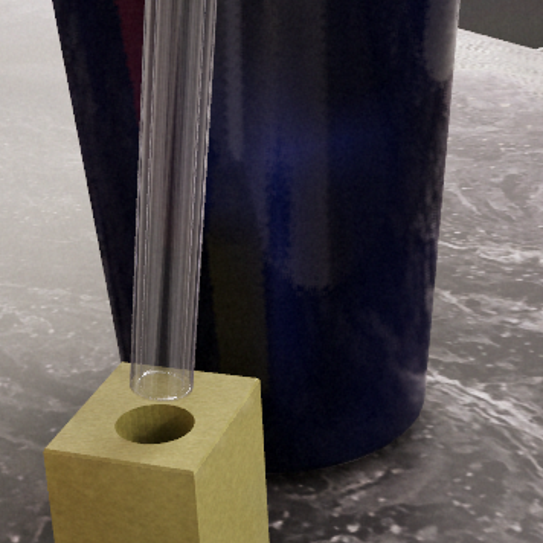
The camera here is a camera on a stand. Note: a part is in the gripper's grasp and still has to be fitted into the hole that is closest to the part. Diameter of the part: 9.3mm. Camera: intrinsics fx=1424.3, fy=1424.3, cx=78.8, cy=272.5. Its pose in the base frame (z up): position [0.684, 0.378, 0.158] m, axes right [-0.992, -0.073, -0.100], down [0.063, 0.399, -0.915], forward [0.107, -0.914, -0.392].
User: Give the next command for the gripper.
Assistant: Tilt the part's rear end 6.8 degrees left and 2.8 degrees away from the camera, pivoting on its bottom. Shift the part 1.5 mm left and 4.4 mm away from the camera. Then push it straight in.
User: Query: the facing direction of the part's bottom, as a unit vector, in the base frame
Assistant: [0.12, -0.04, -0.99]
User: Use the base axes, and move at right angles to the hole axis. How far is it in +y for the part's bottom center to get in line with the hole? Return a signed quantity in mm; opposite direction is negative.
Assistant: -4.2
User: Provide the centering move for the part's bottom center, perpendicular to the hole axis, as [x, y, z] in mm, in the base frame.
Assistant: [1.8, -4.2, 0.0]
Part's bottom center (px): (161, 385)
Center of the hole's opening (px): (154, 423)
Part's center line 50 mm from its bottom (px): (177, 57)
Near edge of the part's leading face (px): (162, 402)
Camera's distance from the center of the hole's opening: 21.8 cm
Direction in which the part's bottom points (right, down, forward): [-0.02, 0.90, 0.44]
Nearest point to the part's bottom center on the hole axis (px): (150, 373)
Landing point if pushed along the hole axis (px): (165, 437)
